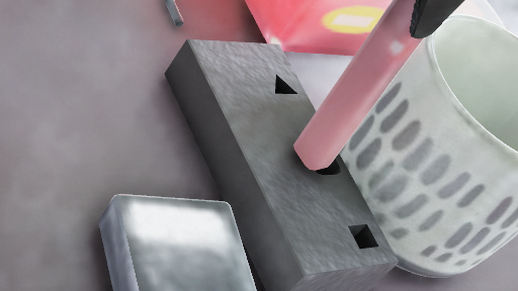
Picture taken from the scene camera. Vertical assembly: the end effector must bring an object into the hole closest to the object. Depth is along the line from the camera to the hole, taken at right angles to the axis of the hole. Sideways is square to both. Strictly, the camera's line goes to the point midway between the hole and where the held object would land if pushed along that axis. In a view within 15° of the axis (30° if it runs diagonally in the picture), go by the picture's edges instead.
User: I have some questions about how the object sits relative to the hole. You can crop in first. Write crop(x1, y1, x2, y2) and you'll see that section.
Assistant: crop(210, 30, 400, 220)
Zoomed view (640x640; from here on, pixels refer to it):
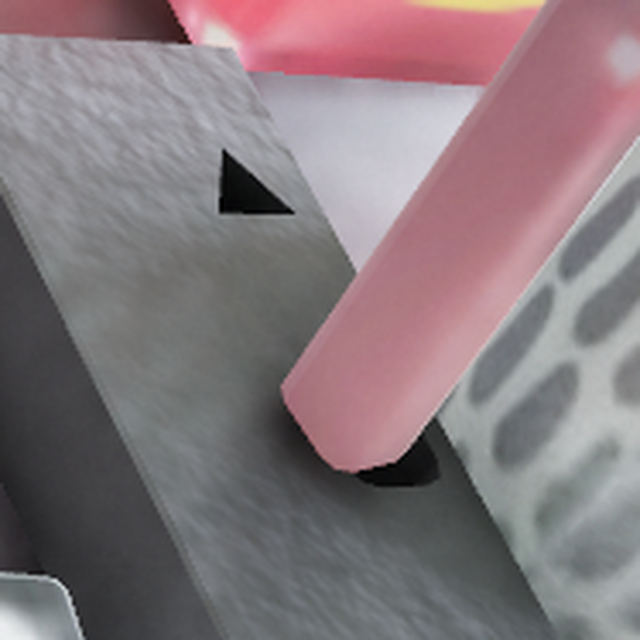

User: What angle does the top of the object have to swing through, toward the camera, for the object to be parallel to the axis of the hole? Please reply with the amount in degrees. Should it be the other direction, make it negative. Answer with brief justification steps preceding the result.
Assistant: If it were straight, the object would be seen about 53° from end-on
It's seen about 48° from end-on
Its top leans 53 - 48 = 5° toward the camera, so its bottom points away from the camera
Final answer: -5

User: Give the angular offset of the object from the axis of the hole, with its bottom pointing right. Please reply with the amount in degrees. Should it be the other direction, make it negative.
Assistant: 4

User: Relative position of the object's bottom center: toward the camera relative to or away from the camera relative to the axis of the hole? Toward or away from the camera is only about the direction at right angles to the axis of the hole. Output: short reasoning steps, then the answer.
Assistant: Bottom at (343, 418), hole at (375, 431)
Gap along the axis ≈ 2.3 mm
Pushed straight in, it lands at (334, 429)
Its miss has a component of 24.8 px toward the camera
Scale that way ≈ 4.43 px/mm
Offset = 24.8 / 4.43 = 5.6 mm
Final answer: Toward

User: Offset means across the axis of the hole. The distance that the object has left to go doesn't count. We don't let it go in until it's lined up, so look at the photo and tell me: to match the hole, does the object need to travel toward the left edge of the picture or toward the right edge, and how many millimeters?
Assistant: Toward the right edge, 4.4 mm

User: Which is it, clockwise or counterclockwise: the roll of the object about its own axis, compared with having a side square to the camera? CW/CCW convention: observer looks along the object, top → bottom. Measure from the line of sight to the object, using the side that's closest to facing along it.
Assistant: Clockwise

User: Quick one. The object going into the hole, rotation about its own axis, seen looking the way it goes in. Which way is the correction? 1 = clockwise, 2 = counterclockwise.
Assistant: 1

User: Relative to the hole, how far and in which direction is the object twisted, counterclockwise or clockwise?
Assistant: It's twisted 6° counterclockwise.

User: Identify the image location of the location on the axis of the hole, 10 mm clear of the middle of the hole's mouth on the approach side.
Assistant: (415, 387)

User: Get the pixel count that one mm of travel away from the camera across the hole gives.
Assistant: 4.4

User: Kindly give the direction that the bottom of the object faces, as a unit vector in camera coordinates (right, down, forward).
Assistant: [-0.40, 0.61, 0.68]
